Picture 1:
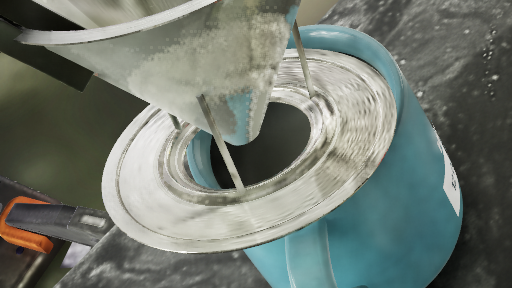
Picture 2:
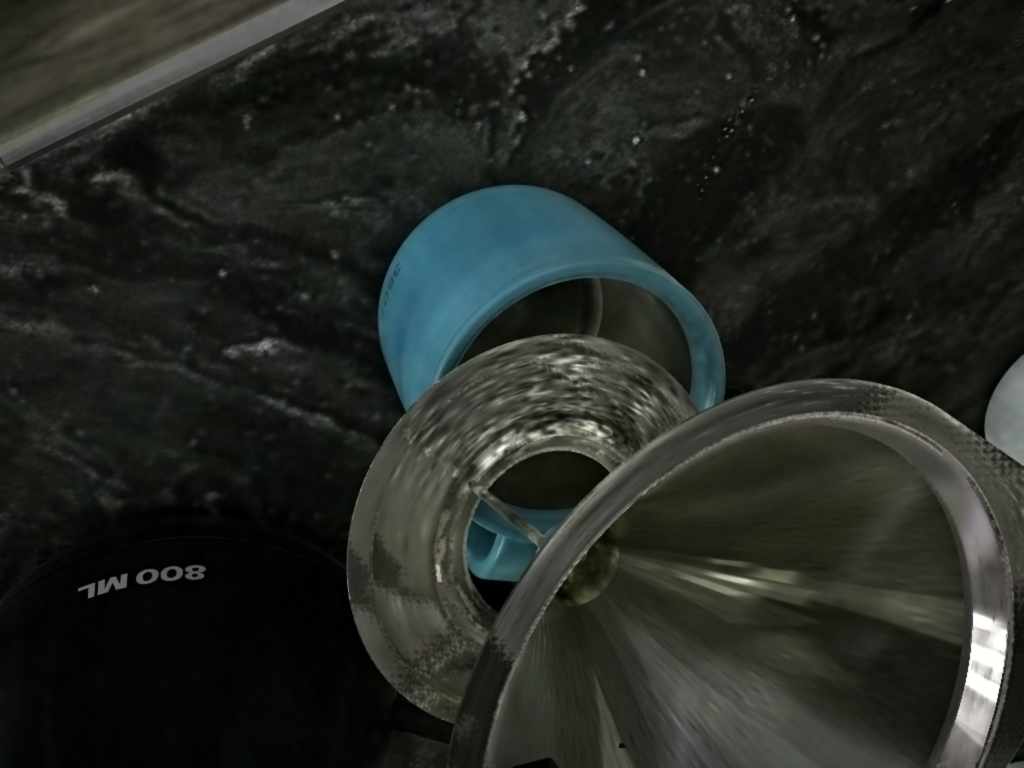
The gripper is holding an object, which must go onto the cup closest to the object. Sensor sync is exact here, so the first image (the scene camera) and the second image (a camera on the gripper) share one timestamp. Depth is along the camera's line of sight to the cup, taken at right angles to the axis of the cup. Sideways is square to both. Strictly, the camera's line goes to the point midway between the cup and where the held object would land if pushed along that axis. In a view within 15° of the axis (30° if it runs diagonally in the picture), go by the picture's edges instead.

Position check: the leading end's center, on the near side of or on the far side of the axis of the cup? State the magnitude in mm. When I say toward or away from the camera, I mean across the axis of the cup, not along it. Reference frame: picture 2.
far side, 11.2 mm
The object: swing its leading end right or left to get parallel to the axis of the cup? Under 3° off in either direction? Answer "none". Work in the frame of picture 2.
right
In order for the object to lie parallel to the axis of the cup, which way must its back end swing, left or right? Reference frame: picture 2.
left
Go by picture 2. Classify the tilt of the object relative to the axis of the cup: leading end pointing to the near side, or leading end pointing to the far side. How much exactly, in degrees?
far side, 7°
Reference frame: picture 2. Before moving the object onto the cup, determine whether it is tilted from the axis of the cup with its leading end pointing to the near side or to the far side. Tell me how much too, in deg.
far side, 7°
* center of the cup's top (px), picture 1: (290, 114)
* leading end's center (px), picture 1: (247, 145)
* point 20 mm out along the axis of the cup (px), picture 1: (269, 80)
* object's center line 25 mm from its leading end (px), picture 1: (223, 84)
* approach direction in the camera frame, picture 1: [0.38, 0.55, 0.75]
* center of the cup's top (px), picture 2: (583, 414)
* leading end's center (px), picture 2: (548, 536)
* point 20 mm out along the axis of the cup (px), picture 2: (612, 452)
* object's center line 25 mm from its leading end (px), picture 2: (600, 576)
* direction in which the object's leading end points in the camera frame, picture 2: [-0.41, -0.18, 0.90]
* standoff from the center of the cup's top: 20.0 mm
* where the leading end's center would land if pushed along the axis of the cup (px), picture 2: (525, 492)
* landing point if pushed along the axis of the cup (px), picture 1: (270, 177)
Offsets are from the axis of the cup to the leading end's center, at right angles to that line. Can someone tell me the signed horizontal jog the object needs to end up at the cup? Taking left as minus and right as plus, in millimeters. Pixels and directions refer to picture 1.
+17.9 mm
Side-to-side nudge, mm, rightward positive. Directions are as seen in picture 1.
17.9 mm
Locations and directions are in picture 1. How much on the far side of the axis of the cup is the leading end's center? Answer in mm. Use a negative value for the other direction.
-19.1
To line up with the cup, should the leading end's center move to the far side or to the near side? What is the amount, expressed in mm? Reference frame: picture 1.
far side, 19.1 mm
